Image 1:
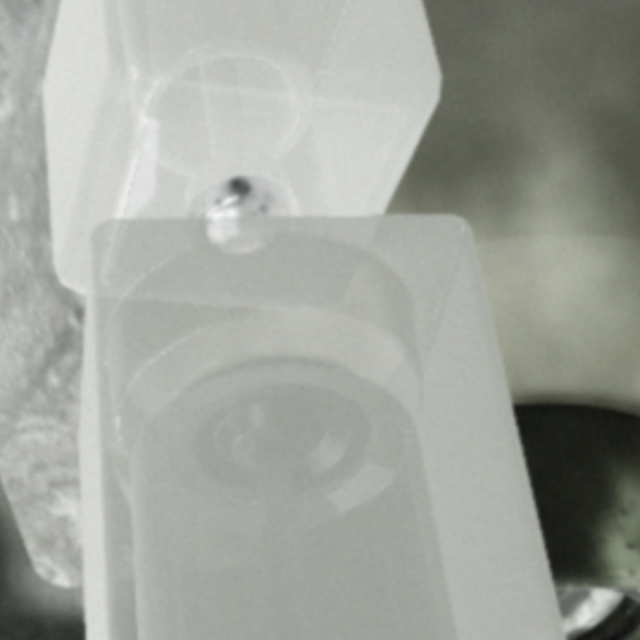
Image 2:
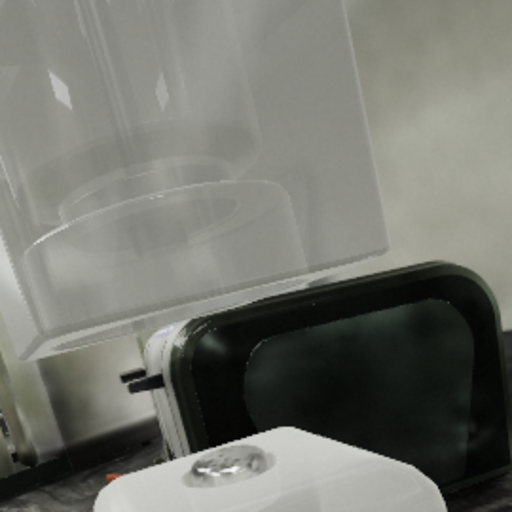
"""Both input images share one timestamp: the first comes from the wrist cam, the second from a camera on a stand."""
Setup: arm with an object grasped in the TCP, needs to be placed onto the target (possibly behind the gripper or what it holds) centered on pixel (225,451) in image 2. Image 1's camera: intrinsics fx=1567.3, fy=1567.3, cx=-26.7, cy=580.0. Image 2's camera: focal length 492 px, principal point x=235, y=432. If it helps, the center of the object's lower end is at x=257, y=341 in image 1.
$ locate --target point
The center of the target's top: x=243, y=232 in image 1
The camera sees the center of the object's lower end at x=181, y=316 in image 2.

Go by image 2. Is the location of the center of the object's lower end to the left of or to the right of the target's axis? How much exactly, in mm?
1.6 mm left
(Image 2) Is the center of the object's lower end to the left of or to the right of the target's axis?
Left
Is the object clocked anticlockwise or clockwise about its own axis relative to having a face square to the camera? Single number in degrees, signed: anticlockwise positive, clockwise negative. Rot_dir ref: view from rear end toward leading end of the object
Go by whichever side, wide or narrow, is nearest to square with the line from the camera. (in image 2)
22
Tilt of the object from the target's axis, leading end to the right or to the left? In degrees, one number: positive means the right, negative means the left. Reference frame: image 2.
2
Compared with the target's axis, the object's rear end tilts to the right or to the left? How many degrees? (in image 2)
2° left
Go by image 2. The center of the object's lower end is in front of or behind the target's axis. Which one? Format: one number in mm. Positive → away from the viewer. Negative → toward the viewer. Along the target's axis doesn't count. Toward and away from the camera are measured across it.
1.8
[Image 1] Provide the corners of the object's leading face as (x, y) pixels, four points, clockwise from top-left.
x=89, y=214, x=475, y=209, x=398, y=447, x=77, y=450
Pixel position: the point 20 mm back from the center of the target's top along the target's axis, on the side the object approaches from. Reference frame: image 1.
x=259, y=339
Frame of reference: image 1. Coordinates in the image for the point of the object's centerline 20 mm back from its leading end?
x=271, y=459
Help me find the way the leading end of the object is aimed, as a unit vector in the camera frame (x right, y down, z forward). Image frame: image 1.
[0.01, -0.84, 0.55]
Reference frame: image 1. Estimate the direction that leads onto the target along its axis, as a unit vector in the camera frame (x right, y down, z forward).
[-0.02, -0.85, 0.53]
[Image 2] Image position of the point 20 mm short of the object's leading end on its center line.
x=143, y=181
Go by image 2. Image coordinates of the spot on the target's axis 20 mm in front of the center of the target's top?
x=195, y=328
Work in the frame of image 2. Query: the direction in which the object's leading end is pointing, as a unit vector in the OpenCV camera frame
[0.26, 0.94, 0.21]
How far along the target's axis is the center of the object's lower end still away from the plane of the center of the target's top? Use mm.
22.3 mm
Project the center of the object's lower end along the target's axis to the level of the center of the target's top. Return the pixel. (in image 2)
x=215, y=450
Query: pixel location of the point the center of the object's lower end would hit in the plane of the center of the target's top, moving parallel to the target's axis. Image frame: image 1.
x=239, y=221
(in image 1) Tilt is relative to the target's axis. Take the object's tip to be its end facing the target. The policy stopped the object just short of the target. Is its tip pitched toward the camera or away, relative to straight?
Its tip is pitched away from the camera.
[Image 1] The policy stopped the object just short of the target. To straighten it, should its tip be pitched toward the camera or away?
Its tip should be pitched toward the camera.
